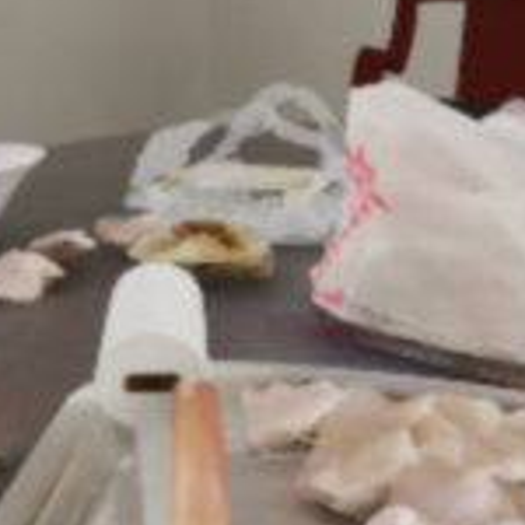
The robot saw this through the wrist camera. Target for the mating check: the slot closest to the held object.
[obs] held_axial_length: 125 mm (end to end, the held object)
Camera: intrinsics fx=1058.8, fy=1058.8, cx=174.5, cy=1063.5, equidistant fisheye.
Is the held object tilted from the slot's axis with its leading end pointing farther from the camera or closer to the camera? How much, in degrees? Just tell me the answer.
12° closer
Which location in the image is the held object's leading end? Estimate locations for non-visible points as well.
(194, 385)
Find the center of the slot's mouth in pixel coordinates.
(151, 382)
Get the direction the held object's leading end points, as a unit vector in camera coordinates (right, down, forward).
[0.00, -0.93, 0.38]
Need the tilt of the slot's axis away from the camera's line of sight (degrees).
19
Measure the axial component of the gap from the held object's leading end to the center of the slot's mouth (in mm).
1.8
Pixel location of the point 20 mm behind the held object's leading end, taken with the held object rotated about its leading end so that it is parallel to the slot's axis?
(197, 434)
